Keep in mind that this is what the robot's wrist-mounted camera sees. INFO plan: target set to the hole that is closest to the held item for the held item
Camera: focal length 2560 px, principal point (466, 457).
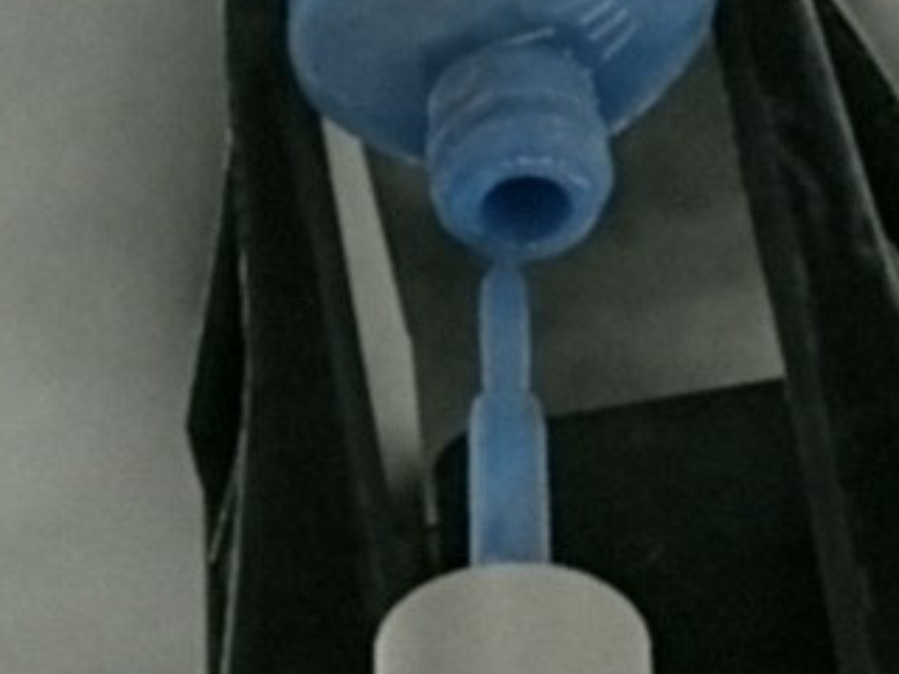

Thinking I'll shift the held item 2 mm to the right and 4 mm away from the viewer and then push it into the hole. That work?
Not yet. That move goes the wrong way. Swing the held item's tail end 4.1 degrees to the right and 4.7 degrees away from the viewer, pivoting on its leading end. Move the held item 2 mm to the right and 4 mm toward the viewer. Then guide it straight in.

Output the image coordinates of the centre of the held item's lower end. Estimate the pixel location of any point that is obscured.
(503, 269)

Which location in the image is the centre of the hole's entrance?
(525, 209)

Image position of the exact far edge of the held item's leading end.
(505, 283)

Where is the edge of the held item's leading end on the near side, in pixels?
(501, 254)

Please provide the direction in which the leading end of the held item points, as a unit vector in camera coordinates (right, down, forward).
[-0.01, -0.73, 0.68]

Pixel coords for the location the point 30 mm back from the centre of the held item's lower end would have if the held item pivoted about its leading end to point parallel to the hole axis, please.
(548, 617)

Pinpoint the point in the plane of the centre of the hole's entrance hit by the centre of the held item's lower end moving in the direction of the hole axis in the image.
(501, 253)
